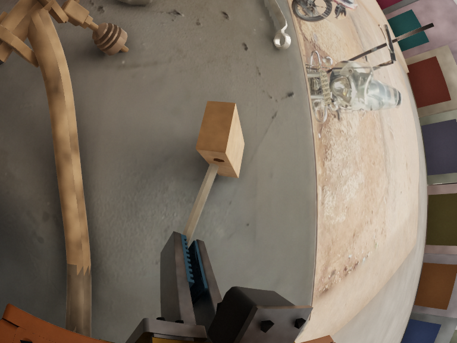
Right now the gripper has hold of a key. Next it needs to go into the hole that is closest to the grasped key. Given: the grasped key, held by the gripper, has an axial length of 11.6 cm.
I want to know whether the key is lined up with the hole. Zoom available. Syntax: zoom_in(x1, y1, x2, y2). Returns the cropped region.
zoom_in(160, 130, 260, 230)
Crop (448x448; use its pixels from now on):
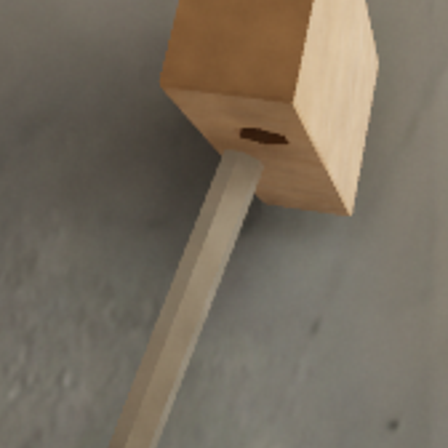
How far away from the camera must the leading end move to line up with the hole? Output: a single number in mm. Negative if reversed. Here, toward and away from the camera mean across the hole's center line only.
-9
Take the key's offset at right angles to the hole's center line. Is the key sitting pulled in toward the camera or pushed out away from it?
Pushed out away from the camera, 9 mm.
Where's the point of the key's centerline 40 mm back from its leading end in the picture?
x=155, y=390
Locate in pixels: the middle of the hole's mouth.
x=261, y=136
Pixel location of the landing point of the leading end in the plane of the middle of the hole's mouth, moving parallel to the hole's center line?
x=246, y=147
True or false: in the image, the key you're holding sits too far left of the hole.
True
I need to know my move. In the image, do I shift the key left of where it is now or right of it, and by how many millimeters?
Right of it, 2 mm
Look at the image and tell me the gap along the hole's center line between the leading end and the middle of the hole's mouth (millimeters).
2 mm
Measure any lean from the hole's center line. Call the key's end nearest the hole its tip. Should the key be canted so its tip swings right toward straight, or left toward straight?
Left
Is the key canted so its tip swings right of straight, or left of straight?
Right
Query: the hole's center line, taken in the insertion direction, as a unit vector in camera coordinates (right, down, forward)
[0.18, -0.96, 0.20]
